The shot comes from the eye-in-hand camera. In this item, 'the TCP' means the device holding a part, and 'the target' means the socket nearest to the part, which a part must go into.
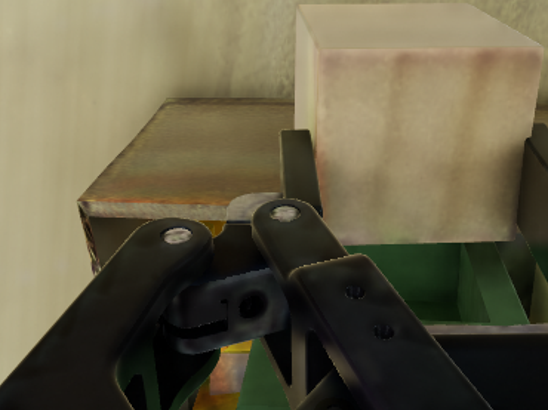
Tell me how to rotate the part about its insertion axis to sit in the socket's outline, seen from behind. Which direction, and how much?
Clockwise, 9 degrees
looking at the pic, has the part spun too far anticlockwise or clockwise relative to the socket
anticlockwise
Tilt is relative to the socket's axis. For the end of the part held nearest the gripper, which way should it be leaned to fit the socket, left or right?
left
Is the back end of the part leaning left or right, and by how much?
Right, 2°
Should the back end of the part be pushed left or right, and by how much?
Left, 2°
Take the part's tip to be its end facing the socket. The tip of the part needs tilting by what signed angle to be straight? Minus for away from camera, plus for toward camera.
+3°
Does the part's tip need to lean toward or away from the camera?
It needs to lean toward the camera.
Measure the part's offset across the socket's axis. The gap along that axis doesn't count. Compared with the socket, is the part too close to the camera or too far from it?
Too close
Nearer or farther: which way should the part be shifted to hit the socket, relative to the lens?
Farther
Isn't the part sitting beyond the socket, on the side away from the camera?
No
